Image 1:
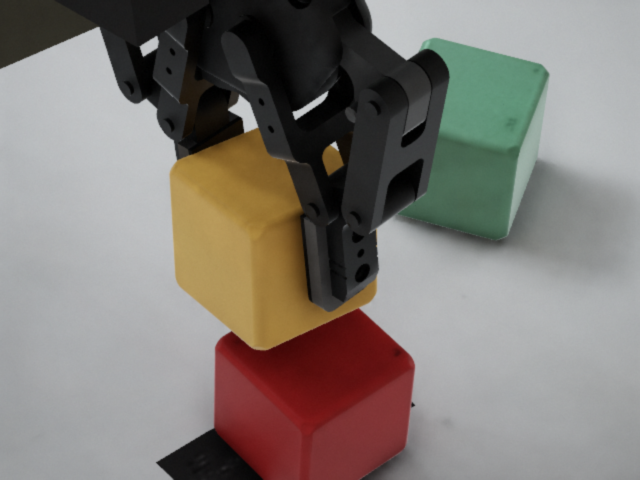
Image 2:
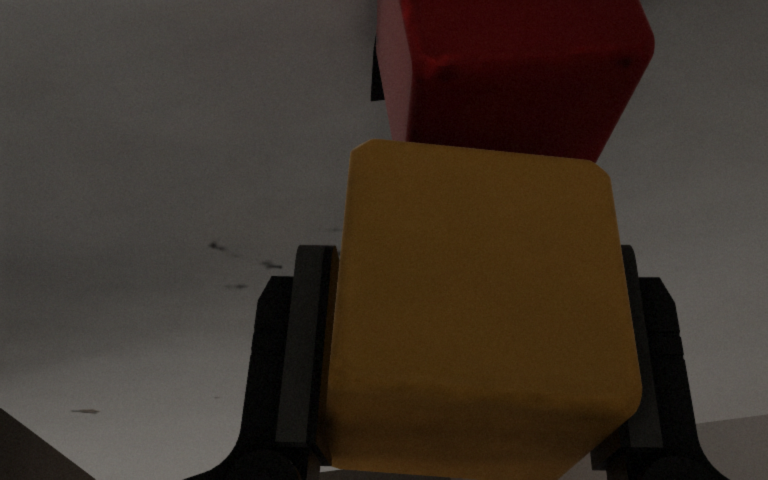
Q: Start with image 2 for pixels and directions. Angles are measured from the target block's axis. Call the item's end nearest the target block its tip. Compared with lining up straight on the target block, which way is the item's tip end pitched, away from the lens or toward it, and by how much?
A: Away from the lens, 9°

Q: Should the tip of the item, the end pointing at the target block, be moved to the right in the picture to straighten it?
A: No

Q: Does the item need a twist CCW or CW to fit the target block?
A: It needs a 4° twist CCW.

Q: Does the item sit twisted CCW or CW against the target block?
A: It sits twisted 4° CW.

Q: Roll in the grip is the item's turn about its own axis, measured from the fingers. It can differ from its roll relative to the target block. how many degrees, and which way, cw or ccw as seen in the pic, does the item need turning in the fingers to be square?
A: 8° ccw

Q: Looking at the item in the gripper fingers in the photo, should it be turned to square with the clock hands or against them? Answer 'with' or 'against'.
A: against

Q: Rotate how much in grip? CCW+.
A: +8°

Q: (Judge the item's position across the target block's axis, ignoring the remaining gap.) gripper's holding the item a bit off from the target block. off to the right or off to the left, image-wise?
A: to the left

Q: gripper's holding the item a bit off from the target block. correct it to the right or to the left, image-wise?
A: to the right
